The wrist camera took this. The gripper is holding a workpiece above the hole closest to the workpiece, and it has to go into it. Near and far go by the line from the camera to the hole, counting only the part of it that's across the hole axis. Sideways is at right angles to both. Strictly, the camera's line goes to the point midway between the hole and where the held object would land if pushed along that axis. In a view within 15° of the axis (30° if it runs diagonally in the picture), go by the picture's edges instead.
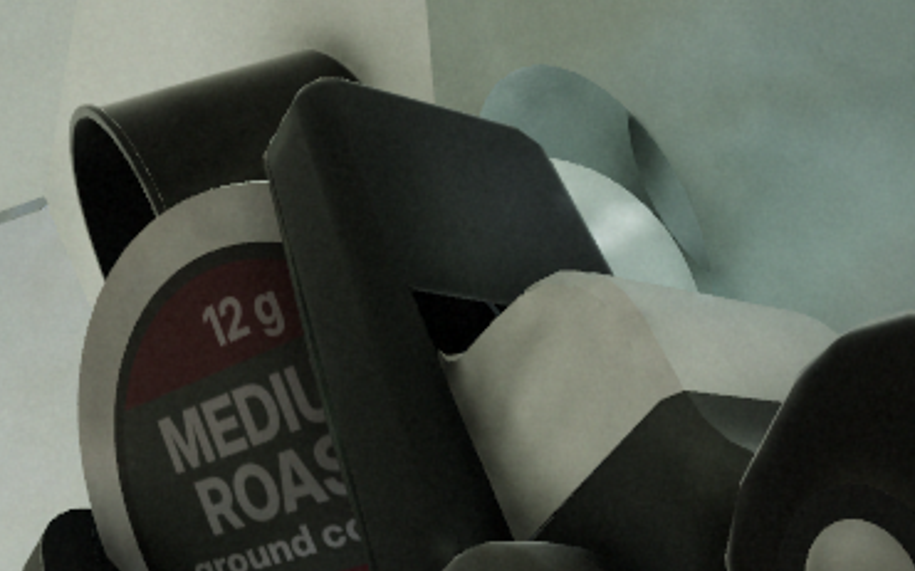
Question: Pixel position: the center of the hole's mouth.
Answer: (580, 234)
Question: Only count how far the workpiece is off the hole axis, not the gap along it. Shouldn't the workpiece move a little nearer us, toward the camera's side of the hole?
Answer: No
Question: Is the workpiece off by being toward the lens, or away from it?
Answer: Toward the lens, 0.9 mm.
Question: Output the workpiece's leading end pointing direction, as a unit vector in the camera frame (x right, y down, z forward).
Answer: [0.51, -0.13, 0.85]
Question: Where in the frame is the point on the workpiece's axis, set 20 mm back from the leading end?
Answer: (459, 378)
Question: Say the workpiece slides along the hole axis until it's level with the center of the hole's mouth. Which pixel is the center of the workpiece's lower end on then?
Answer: (610, 282)
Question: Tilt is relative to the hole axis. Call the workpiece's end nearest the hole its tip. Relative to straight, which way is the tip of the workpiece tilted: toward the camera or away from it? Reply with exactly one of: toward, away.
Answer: away
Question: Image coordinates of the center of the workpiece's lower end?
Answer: (551, 313)
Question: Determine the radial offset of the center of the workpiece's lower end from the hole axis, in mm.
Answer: 6.5
